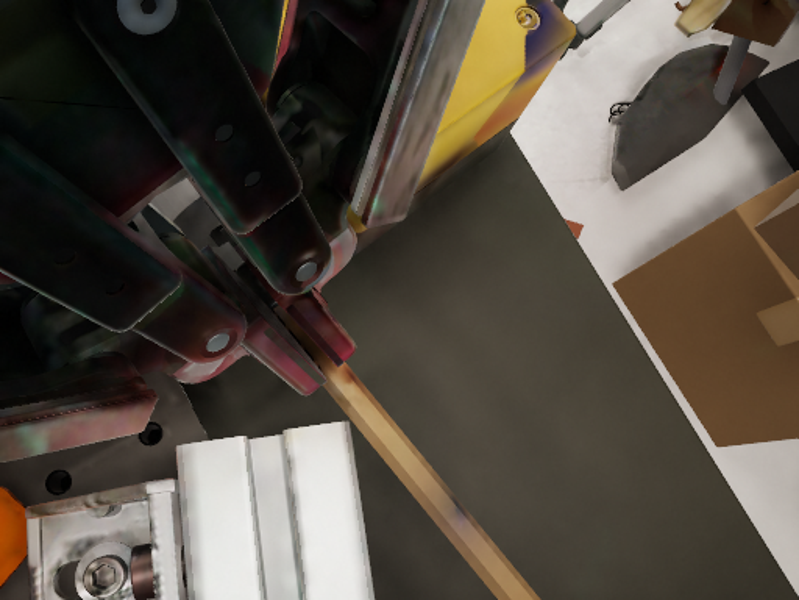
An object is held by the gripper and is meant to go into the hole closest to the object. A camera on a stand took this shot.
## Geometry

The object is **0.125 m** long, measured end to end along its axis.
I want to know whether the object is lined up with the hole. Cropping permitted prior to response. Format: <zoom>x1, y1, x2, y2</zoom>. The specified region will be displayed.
<zoom>150, 180, 320, 350</zoom>
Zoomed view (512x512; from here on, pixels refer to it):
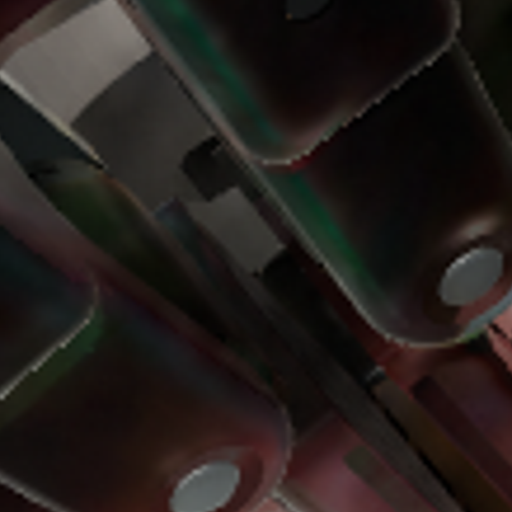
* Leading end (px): [286, 256]
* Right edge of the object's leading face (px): [320, 229]
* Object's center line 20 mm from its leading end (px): [447, 453]
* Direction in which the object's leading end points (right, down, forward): [-0.64, -0.76, 0.07]
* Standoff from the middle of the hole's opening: 4.7 mm
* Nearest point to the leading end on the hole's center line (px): [252, 207]
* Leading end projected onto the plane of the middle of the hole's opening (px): [253, 214]
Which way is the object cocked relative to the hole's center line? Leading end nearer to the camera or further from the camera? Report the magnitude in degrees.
Nearer, 16 deg
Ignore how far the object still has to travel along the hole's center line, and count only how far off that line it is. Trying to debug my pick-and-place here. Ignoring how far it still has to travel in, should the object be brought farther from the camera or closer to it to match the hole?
Closer
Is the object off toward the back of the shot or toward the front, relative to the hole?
Toward the back
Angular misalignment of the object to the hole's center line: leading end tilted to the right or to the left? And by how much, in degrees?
Left, 2 deg
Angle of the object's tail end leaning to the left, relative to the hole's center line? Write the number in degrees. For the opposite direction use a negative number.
-2
